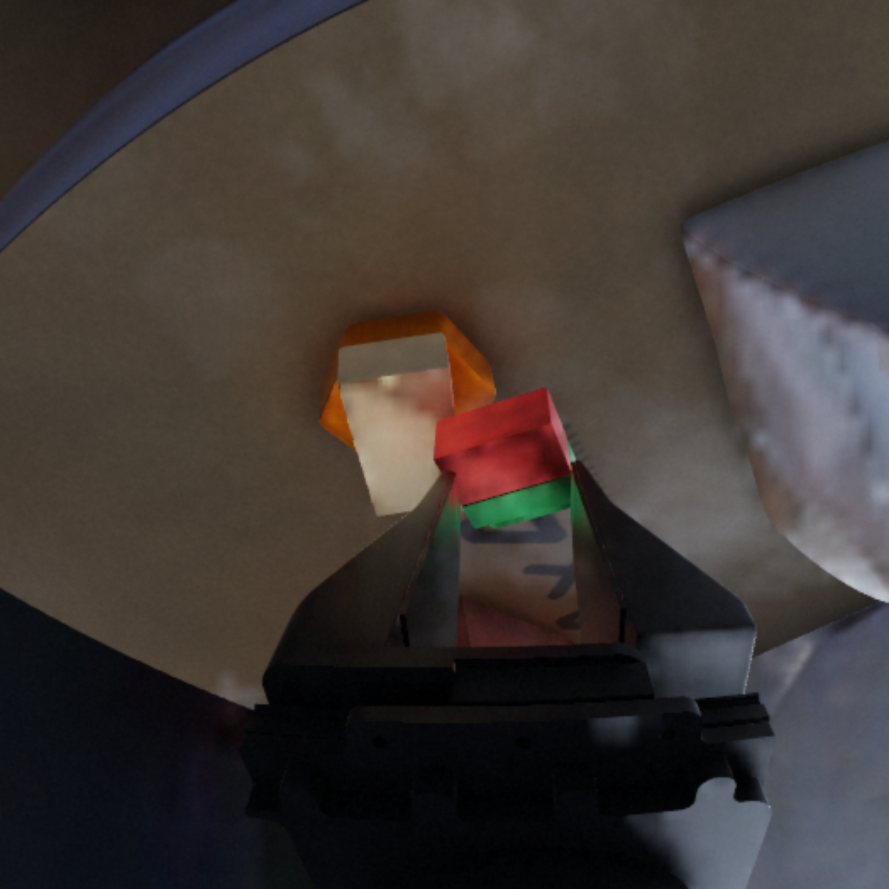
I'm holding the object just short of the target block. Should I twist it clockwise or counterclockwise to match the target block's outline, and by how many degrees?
Clockwise, 18 degrees.

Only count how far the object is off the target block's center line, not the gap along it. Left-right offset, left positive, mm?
-28.1 mm

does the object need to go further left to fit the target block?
yes

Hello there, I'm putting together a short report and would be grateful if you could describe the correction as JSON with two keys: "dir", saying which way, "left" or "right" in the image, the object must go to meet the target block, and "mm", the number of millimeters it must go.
{"dir": "left", "mm": 28.1}

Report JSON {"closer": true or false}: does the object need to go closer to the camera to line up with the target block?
{"closer": false}

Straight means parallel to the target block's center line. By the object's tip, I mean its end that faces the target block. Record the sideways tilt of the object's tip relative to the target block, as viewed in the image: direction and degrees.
Right, 8°

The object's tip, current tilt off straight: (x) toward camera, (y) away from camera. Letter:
y

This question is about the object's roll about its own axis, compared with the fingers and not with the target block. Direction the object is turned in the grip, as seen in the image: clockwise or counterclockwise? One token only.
counterclockwise
